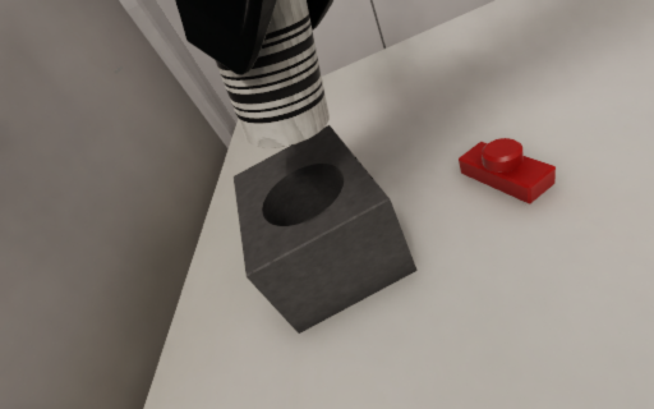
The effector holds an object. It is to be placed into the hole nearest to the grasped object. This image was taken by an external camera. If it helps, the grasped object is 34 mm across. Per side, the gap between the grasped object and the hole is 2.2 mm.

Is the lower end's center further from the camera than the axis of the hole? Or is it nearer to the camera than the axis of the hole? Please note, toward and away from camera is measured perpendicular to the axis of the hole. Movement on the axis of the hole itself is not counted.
Further

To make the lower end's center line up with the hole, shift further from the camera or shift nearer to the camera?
Nearer

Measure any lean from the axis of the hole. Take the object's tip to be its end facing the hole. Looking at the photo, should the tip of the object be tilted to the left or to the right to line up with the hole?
To the right.

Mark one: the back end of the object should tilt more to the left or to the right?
left

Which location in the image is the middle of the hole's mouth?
[301, 192]

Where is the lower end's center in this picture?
[287, 124]

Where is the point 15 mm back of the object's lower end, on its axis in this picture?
[276, 88]

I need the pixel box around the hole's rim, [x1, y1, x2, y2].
[262, 163, 343, 226]

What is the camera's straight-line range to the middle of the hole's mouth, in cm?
14.7 cm

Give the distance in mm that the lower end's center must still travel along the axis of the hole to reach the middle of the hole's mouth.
28 mm

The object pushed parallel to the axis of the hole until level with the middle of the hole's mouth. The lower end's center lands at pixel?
[315, 177]

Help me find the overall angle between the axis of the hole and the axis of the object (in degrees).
11.7
